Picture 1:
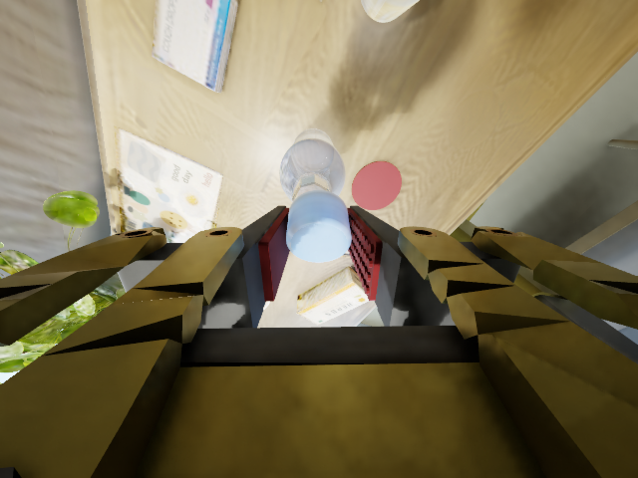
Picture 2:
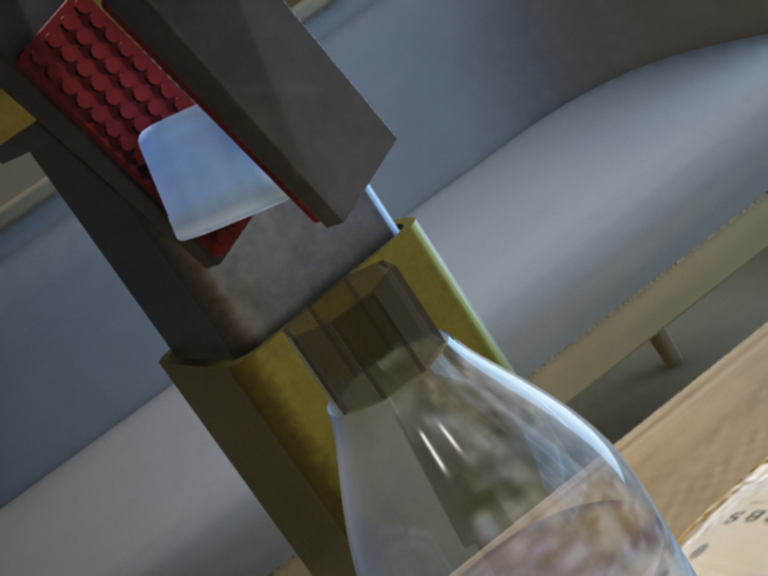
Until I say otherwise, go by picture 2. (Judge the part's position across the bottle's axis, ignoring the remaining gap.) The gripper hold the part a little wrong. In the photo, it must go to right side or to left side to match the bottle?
Right side
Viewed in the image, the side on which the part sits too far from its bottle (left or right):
Left
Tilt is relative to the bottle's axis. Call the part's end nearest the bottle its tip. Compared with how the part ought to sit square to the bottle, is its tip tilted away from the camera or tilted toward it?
Toward it
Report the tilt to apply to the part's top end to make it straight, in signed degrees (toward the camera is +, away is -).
+8°
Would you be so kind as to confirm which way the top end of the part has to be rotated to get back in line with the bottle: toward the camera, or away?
Toward
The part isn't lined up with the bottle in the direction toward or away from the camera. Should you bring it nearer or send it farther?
Nearer
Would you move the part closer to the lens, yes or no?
Yes
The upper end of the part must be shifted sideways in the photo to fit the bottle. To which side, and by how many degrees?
Left, 11°
